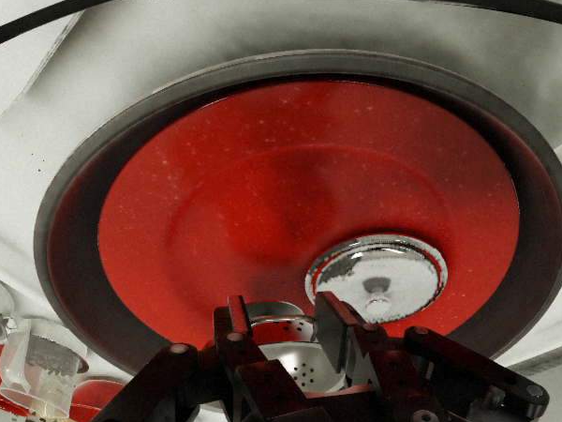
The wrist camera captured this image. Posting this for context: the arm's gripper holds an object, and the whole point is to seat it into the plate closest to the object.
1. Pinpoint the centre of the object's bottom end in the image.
[260, 326]
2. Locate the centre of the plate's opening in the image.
[313, 288]
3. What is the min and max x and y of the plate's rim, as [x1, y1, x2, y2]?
[104, 89, 513, 370]
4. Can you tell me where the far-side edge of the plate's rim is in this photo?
[303, 370]
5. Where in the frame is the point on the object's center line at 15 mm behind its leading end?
[263, 347]
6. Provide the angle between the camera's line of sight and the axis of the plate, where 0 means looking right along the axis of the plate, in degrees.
55.0°
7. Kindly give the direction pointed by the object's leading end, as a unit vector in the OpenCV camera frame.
[-0.02, -0.72, 0.69]
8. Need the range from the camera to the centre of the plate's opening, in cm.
22.5 cm
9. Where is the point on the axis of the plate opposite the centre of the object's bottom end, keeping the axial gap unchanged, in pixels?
[313, 309]
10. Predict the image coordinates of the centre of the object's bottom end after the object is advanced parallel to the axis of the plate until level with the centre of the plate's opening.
[261, 306]
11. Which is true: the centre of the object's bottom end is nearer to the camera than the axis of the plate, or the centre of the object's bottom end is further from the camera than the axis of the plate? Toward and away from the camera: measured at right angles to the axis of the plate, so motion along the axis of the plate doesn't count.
further
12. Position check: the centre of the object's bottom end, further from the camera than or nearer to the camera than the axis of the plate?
further
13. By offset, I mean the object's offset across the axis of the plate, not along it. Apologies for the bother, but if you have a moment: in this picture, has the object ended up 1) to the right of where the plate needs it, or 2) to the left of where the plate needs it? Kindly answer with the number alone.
2
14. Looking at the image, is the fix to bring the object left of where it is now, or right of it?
The fix is to bring it right.
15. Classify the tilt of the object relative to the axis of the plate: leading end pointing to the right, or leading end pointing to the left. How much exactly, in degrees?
left, 9.4°
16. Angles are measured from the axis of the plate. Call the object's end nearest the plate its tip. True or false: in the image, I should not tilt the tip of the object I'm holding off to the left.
True
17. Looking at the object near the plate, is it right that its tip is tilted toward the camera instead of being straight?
No
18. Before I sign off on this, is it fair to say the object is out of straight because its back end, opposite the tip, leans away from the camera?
No
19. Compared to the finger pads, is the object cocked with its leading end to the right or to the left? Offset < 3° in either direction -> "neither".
neither
